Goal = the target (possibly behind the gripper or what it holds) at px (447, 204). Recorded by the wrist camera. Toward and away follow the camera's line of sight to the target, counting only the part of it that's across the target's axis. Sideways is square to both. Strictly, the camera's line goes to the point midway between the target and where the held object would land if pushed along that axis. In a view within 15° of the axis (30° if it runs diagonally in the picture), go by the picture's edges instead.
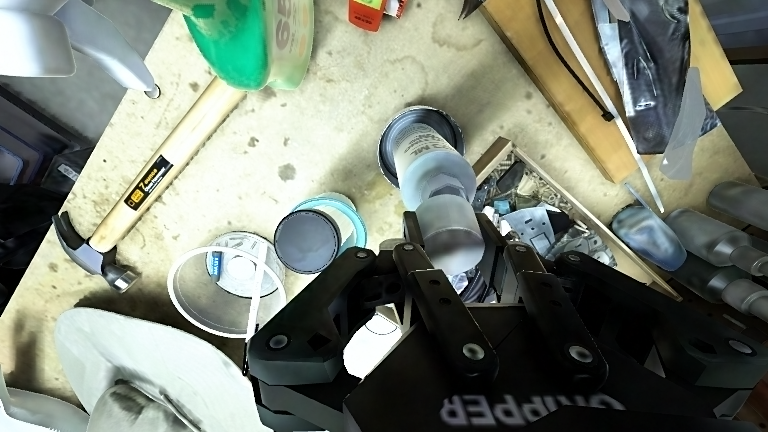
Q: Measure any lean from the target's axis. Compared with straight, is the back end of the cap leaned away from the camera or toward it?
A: Away from the camera
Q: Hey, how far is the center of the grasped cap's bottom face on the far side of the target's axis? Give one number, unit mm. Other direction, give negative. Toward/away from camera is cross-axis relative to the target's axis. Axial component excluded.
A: -4
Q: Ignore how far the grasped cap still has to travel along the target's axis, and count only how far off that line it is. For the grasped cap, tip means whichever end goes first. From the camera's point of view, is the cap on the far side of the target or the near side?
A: The near side
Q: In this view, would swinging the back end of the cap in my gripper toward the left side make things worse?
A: Yes
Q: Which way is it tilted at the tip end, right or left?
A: right
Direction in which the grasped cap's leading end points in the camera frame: [0.00, -0.64, 0.77]
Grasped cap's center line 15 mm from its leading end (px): [447, 238]
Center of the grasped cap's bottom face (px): [442, 218]
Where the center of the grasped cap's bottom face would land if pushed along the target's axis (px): [436, 203]
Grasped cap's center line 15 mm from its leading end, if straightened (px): [448, 231]
